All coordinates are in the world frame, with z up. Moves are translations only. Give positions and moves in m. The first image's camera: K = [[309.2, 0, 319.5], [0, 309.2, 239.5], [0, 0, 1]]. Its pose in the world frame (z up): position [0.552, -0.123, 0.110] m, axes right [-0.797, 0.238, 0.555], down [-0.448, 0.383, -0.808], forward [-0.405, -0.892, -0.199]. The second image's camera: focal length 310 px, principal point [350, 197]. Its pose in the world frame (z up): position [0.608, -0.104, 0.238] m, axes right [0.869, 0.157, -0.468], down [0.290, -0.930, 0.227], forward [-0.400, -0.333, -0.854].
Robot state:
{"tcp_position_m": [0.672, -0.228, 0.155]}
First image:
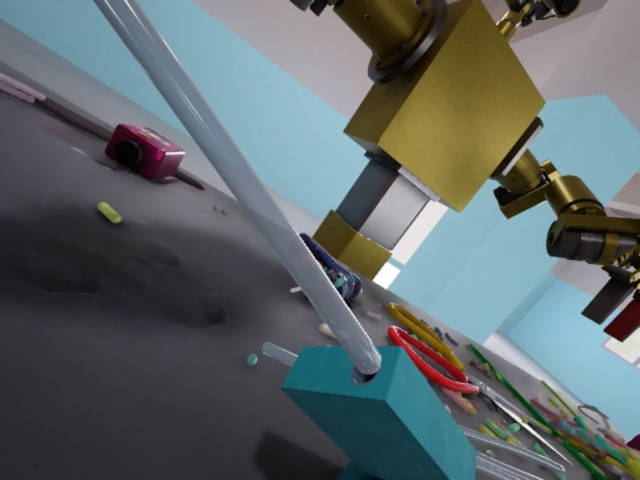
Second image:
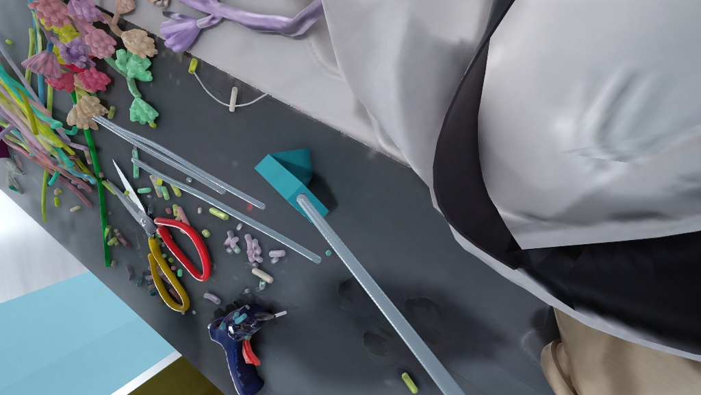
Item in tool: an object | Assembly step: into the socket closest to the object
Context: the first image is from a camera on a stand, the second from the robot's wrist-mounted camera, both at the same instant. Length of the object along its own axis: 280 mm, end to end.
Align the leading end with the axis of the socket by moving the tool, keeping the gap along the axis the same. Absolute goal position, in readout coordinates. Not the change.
[0.673, -0.230, 0.153]
